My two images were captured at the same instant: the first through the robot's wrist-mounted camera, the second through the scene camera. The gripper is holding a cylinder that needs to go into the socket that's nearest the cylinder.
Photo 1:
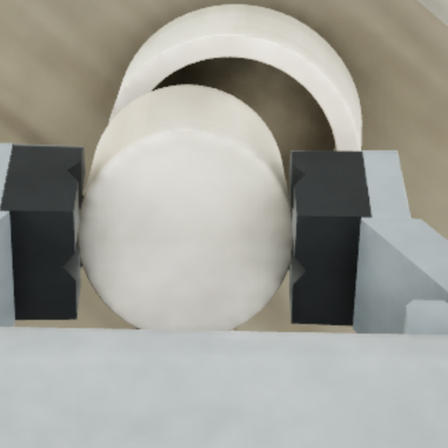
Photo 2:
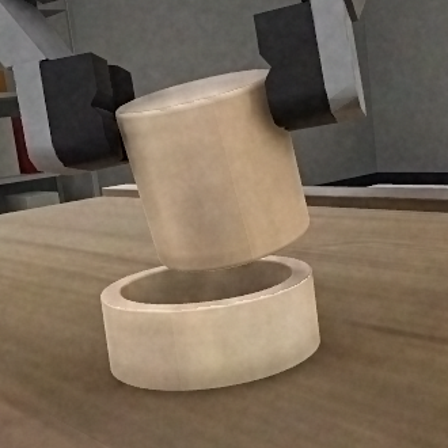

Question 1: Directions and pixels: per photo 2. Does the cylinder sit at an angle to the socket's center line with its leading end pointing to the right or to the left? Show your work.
Leading end at x=235, y=240
20 mm back along its center line: x=208, y=138
If it were straight, that would be at x=222, y=134
The difference has a component of 15.2 px to the left
At about 5.51 px/mm, that's 15.2 / 5.51 = 2.8 mm
Its back end leans asin(2.8 / 20) = 8° that way, so its leading end points to the right
=> Right
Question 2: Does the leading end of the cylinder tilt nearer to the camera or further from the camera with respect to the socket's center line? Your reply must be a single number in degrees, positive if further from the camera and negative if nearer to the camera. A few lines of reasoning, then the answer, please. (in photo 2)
If it were straight, the cylinder would be seen about 80° from end-on
It's seen about 71° from end-on
Its back end leans 80 - 71 = 9° nearer to the camera, so its leading end points further from the camera
=> +9
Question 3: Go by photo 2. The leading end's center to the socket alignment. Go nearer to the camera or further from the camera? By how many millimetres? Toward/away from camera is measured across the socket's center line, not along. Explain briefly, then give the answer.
Photo 2: leading end at x=235, y=240, socket at x=207, y=280
Photo 1: leading end at x=187, y=177, socket at x=231, y=156
Let g be the gap along the axis, d the offset away from photo 2's camera, and s the offset to the right in photo 2
s ≈ 6.1 mm
In photo 2 it looks 6.8 mm out along the axis: 0.98 g + 0.22 d = 6.8
In photo 1 it looks 4.4 mm out along the axis: 0.43 g + 0.83 d + 0.36 s = 4.4
Solving: g = 7.2 mm, d = -1.1 mm
=> 1.1 mm further
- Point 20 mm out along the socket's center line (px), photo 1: x=220, y=215
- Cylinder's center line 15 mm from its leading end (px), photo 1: x=186, y=206
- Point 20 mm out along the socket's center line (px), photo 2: x=194, y=176
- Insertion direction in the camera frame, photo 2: [0.10, 0.98, 0.17]
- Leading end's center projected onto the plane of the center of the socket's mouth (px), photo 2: x=239, y=277
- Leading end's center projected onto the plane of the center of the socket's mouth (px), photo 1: x=192, y=157
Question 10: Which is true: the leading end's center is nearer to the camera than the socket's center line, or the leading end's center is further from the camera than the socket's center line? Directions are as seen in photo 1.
Further
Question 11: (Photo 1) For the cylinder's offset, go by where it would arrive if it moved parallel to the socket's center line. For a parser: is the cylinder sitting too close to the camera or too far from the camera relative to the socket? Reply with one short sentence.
It is too far from the camera.
